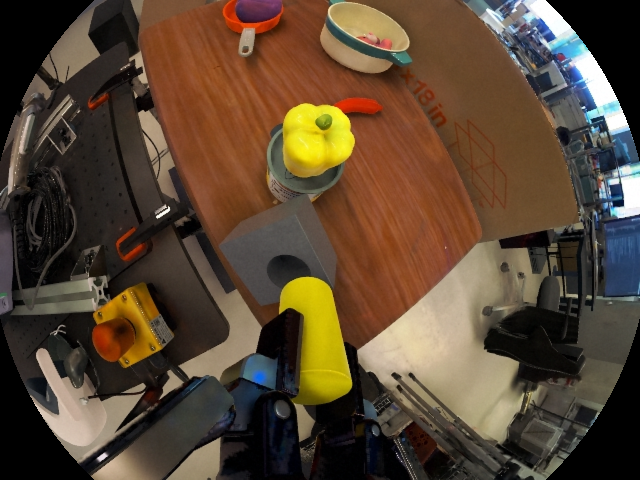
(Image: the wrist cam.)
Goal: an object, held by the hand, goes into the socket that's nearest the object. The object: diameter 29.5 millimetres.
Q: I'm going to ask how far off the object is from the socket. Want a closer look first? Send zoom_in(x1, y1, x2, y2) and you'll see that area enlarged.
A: zoom_in(220, 200, 440, 420)
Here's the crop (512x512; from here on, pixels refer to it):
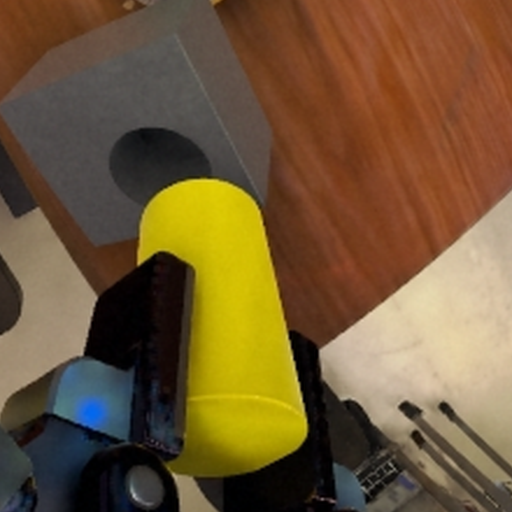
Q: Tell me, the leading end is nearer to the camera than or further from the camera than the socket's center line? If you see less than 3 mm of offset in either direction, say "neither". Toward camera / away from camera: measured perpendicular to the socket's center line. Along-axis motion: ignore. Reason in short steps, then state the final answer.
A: Leading end at (201, 227), socket at (159, 171)
Gap along the axis ≈ 29.1 mm
Pushed straight in, it lands at (217, 158)
Its miss has a component of 30.0 px nearer to the camera
Scale that way ≈ 2.67 px/mm
Offset = 30.0 / 2.67 = 11.2 mm
=> nearer
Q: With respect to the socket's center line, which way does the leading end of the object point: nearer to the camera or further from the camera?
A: further
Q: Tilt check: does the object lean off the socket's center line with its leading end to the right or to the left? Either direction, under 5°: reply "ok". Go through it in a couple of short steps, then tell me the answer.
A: Leading end at (201, 227)
50 mm back along its center line: (214, 403)
If it were straight, that would be at (159, 412)
The difference has a component of 47.4 px to the right
At about 5.69 px/mm, that's 47.4 / 5.69 = 8.3 mm
Its back end leans asin(8.3 / 50) = 10° that way, so its leading end points to the left
=> left
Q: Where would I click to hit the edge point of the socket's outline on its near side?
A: (170, 130)
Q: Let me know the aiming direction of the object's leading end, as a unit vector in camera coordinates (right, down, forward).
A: [-0.09, -0.41, 0.91]
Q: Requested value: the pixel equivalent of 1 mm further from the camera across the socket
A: 2.5
